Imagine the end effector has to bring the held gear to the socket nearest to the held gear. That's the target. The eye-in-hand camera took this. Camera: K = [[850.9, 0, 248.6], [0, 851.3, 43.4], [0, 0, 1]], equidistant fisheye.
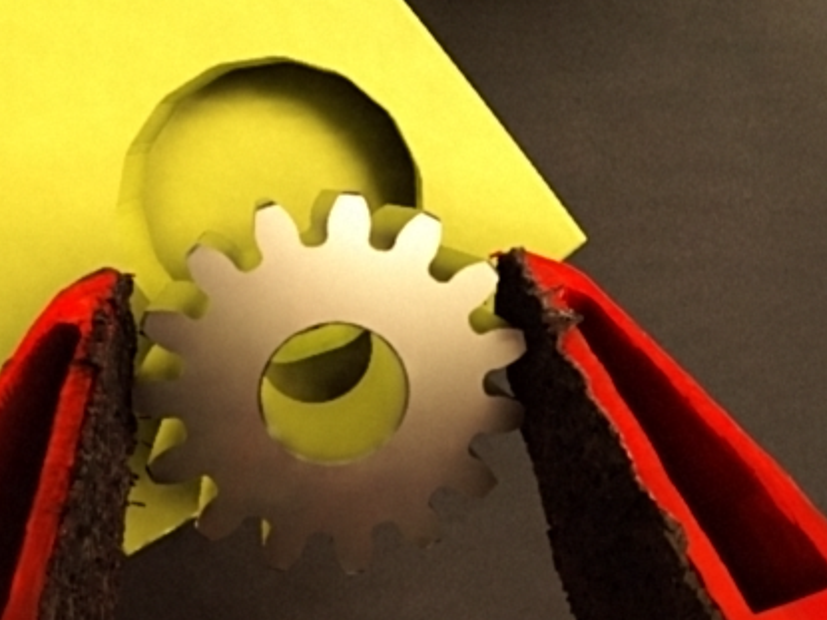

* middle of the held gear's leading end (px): [315, 348]
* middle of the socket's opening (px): [267, 212]
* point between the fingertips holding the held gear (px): [319, 334]
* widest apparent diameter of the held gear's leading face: 318 px
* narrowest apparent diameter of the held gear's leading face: 304 px
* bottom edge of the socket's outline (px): [267, 362]
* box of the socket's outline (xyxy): [116, 57, 423, 362]
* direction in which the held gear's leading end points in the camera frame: [0.00, 0.16, 0.99]
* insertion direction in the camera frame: [0.13, 0.08, 0.99]
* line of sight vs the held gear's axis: 12.2°
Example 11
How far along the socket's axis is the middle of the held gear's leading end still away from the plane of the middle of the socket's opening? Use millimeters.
Unclear from nearly end-on: probably 1 to 13 mm. A look from the side would help.
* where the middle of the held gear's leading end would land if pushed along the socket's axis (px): [317, 334]
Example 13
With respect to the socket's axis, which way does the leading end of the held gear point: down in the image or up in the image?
down
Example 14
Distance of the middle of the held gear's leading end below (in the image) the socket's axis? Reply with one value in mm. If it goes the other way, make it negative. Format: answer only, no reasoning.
17.3
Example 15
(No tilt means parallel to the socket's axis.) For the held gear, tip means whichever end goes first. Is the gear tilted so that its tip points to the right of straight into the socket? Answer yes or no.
no
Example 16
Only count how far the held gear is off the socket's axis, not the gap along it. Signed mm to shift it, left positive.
7.0 mm
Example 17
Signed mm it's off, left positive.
-7.0 mm
